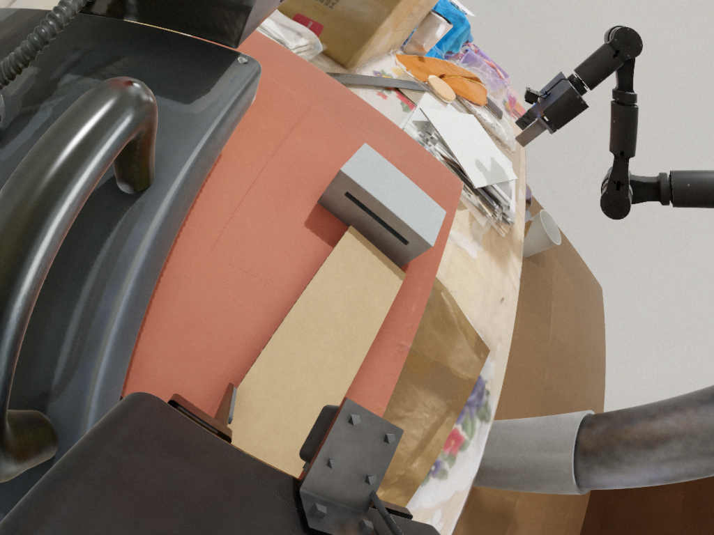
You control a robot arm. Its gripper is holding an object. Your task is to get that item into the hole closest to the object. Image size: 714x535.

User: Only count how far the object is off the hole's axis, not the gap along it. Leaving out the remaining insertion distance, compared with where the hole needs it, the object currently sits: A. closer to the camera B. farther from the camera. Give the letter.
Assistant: B
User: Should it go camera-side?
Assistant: Yes.
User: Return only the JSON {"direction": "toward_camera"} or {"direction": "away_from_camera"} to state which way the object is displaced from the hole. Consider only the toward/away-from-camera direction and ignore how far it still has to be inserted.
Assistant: {"direction": "away_from_camera"}
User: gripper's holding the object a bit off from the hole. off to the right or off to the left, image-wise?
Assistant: to the right
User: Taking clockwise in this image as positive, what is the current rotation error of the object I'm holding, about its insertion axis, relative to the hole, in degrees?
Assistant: +3°
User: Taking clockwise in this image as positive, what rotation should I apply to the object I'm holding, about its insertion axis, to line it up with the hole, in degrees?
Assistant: -3°
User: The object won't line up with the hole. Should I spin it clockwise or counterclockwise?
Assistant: Spin it 3° counterclockwise.
